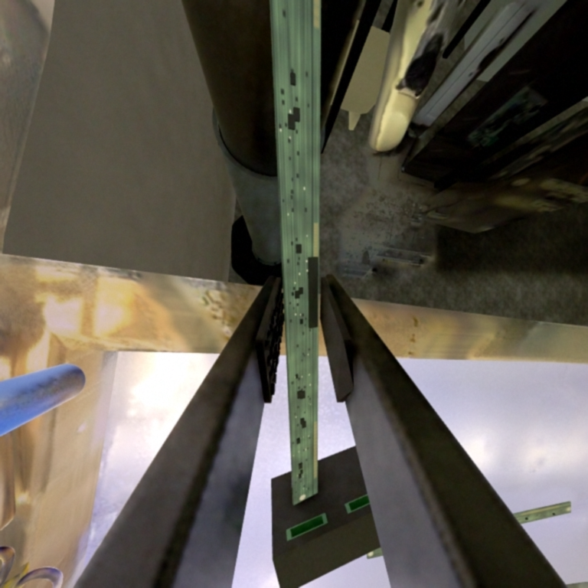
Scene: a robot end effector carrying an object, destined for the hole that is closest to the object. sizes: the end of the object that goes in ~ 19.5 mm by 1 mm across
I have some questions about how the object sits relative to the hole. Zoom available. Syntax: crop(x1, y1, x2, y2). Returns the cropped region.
crop(190, 390, 350, 550)
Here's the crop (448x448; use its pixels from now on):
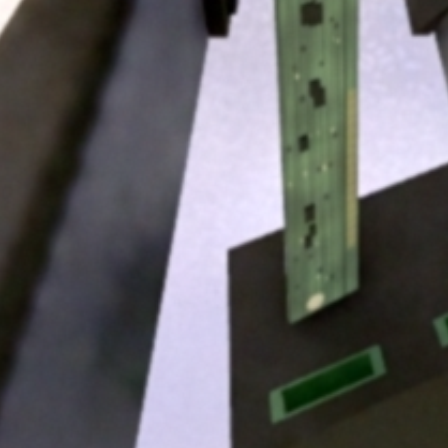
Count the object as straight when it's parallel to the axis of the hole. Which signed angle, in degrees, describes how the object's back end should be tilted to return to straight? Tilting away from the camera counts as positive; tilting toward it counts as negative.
+14.9°
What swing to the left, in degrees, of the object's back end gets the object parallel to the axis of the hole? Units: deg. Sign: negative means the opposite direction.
8.3
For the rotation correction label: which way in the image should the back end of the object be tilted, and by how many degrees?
Left, 8.3°
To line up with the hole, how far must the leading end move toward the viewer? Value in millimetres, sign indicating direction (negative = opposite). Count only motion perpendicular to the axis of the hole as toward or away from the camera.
12.2
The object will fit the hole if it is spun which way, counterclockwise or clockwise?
clockwise
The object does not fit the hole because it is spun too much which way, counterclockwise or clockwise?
counterclockwise
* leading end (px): (323, 303)
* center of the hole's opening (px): (327, 382)
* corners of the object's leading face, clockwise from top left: (288, 318), (355, 283), (357, 288), (289, 324)
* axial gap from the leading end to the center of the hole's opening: 3.9 mm
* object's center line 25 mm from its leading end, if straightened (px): (301, 216)
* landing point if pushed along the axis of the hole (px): (326, 317)
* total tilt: 17.1°
